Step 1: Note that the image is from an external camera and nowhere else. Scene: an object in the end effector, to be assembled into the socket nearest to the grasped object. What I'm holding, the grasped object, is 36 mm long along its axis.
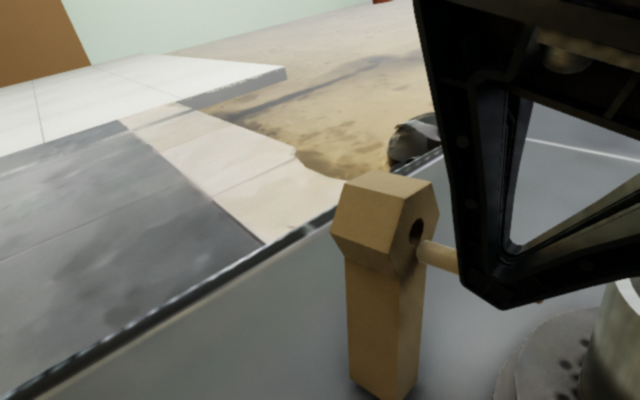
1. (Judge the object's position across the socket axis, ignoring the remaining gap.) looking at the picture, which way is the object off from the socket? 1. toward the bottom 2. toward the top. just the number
1

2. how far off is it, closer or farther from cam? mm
farther, 6 mm

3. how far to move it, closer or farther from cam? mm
closer, 6 mm
